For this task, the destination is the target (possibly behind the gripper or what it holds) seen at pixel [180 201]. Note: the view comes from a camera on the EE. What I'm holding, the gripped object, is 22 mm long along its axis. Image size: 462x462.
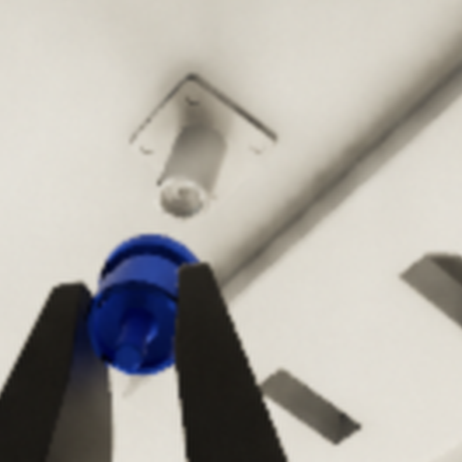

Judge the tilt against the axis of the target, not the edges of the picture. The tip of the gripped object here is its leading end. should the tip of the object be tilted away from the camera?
no
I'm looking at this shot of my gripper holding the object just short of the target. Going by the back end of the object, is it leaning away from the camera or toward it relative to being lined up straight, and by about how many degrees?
Toward the camera, 16.0°
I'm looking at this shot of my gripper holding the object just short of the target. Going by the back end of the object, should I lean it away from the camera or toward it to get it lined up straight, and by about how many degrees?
Away from the camera, 16.0°
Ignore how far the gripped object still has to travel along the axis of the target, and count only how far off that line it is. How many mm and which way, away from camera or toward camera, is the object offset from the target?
3.8 mm away from the camera.
